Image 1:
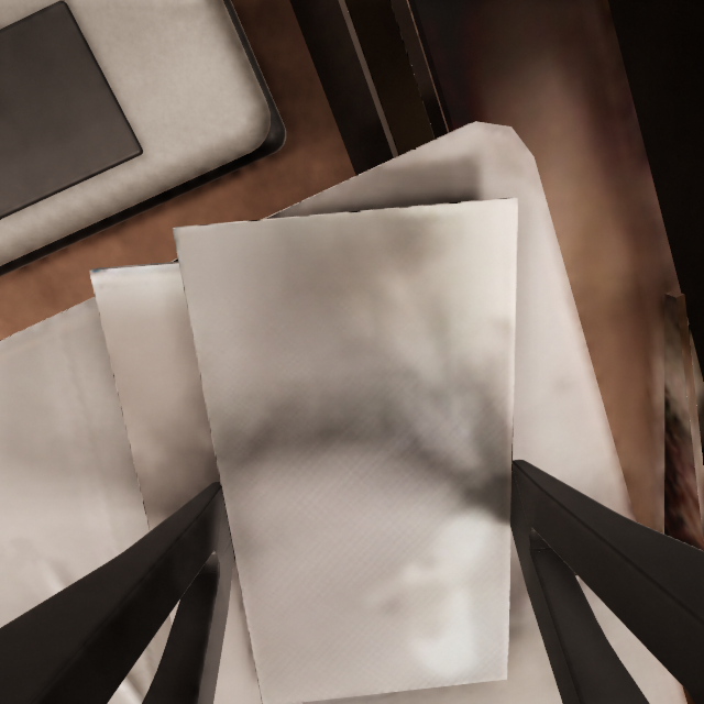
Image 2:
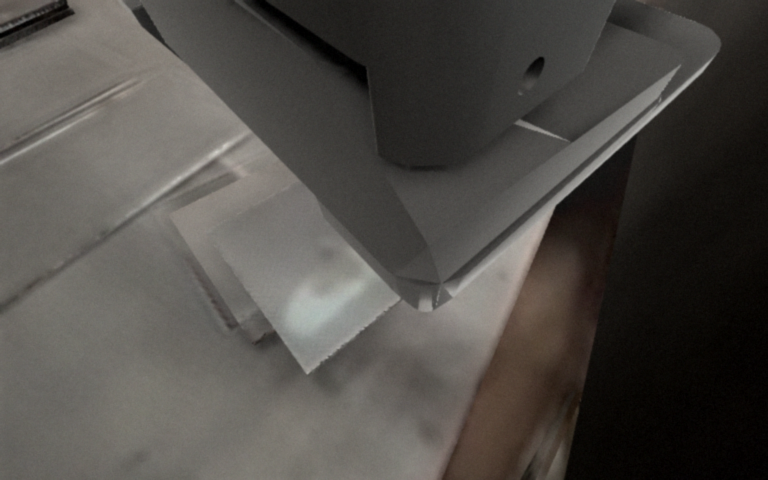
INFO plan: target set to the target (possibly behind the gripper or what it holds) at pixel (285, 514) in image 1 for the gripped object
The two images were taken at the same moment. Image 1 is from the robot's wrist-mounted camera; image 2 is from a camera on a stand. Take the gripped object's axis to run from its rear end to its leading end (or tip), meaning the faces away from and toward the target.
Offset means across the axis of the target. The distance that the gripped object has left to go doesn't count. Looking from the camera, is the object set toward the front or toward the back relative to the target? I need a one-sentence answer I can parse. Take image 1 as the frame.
It is set toward the front.

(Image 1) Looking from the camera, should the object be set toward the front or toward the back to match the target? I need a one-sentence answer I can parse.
It should be set toward the back.

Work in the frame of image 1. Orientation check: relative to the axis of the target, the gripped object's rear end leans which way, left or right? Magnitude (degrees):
left, 1.0°

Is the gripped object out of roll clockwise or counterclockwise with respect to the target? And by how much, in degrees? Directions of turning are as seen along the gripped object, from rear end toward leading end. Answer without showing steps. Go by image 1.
counterclockwise, 0.6°

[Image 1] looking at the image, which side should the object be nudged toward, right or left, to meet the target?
left

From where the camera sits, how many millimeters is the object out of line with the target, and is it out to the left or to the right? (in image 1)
18 mm, to the right
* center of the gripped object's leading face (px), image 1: (368, 486)
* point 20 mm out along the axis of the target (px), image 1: (280, 579)
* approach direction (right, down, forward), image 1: [-0.07, -0.32, 0.95]
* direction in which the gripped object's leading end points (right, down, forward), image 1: [-0.06, -0.32, 0.94]
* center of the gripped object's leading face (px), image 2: (389, 208)
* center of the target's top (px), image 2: (344, 192)
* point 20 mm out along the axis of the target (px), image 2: (343, 154)
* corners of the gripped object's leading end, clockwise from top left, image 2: (207, 235), (438, 108), (544, 184), (308, 376)
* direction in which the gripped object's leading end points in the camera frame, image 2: [-0.05, 0.54, 0.84]
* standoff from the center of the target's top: 3 mm
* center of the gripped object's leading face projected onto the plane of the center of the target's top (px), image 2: (389, 213)
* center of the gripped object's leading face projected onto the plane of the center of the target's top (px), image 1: (367, 477)
